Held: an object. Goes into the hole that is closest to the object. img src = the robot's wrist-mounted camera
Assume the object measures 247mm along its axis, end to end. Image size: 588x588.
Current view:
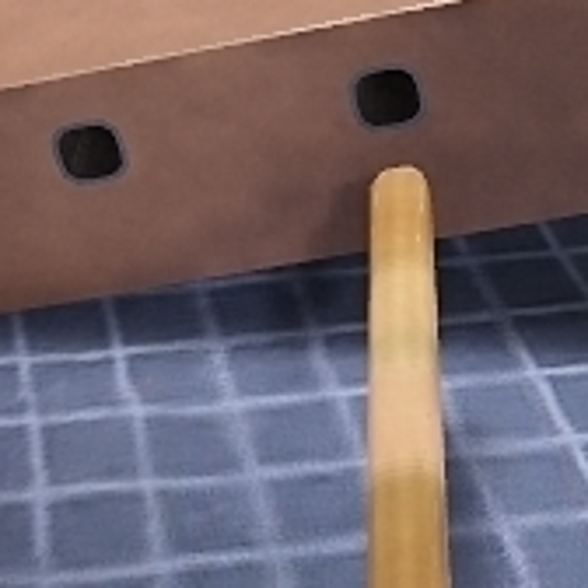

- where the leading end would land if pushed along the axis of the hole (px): (398, 118)
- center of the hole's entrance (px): (387, 97)
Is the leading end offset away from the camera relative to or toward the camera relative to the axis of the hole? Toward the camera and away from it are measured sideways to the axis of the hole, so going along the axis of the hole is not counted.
away
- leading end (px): (400, 184)
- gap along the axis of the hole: 16 mm
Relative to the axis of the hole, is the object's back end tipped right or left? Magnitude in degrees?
0°
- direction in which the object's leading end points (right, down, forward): [0.06, -0.45, 0.89]
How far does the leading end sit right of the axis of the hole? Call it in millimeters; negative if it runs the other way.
+1
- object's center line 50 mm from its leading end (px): (406, 465)
